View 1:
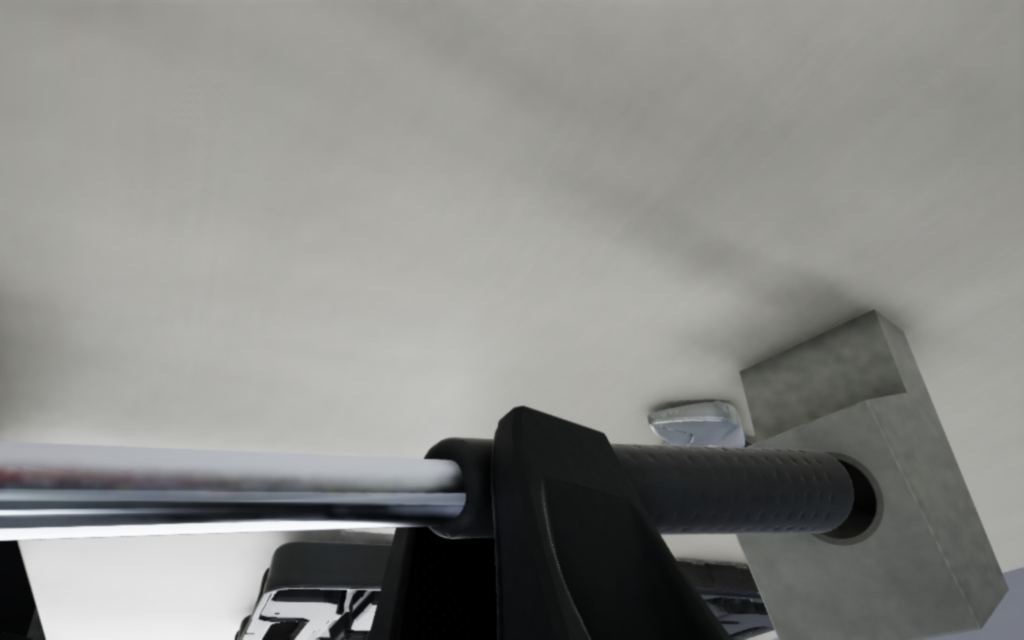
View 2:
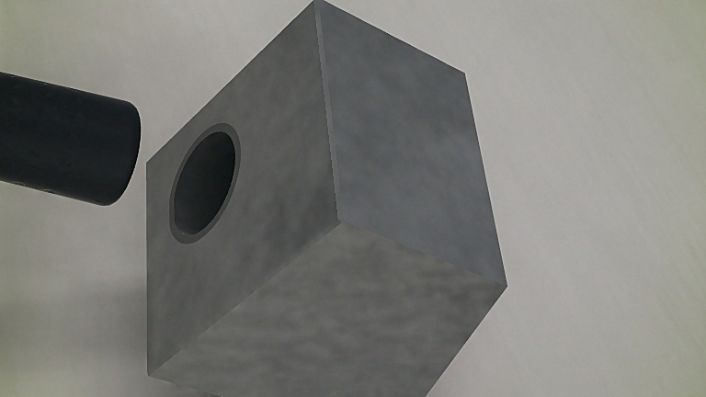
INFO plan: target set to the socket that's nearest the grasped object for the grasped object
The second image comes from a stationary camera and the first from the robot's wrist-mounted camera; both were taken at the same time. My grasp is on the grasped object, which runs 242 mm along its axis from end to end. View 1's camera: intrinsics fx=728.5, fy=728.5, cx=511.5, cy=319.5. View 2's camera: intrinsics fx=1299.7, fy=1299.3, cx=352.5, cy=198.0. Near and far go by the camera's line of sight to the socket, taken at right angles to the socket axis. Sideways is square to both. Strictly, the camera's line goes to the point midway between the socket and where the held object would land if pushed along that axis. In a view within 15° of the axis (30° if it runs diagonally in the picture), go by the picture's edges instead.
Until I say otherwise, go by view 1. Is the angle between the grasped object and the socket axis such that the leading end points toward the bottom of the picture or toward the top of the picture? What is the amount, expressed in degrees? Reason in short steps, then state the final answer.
Leading end at (815, 490)
50 mm back along its center line: (717, 489)
If it were straight, that would be at (734, 523)
The difference has a component of 38.3 px toward the top of the picture
At about 4.61 px/mm, that's 38.3 / 4.61 = 8.3 mm
Its tail end leans asin(8.3 / 50) = 10° that way, so its leading end points toward the bottom of the picture
Answer: 10° down
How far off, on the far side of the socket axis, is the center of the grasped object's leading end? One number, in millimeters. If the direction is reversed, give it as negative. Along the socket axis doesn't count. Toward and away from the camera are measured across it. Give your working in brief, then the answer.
View 1: leading end at (815, 490), socket at (834, 498)
View 2: leading end at (123, 155), socket at (203, 183)
Let g be the gap along the axis, d the offset away from view 1's camera, and s the offset downward in view 1
s ≈ -3.8 mm
In view 1 it looks 3.3 mm out along the axis: 0.37 g + 0.93 d + 0.02 s = 3.3
In view 2 it looks 17.5 mm out along the axis: 0.89 g - 0.34 d - 0.31 s = 17.5
Solving: g = 17.1 mm, d = -3.2 mm
Answer: -3.2
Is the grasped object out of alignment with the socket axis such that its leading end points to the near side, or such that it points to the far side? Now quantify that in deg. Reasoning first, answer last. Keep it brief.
Leading end at (815, 490)
50 mm back along its center line: (717, 489)
If it were straight, that would be at (734, 523)
The difference has a component of 1.5 px to the far side
At about 3.86 px/mm, that's 1.5 / 3.86 = 0.4 mm
Its tail end leans asin(0.4 / 50) = 0° that way
Answer: 0°
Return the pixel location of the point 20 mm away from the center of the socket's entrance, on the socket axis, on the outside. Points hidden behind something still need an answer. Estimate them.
(808, 509)
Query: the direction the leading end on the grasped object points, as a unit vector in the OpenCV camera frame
[0.73, 0.16, 0.66]
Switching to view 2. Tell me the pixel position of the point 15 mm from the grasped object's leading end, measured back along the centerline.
(54, 139)
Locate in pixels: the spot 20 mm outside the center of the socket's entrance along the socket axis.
(121, 151)
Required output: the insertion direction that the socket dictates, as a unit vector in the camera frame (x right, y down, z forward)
[0.77, 0.32, 0.56]
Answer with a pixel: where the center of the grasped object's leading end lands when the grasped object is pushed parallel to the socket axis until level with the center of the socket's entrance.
(192, 182)
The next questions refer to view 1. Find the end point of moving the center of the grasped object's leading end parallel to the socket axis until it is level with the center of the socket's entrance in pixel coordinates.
(836, 482)
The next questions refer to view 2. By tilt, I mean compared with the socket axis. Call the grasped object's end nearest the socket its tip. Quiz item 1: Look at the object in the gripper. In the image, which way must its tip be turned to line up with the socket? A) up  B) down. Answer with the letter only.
B
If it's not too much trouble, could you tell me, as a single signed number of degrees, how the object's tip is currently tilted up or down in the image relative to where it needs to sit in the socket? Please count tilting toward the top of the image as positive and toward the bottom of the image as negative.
+7°
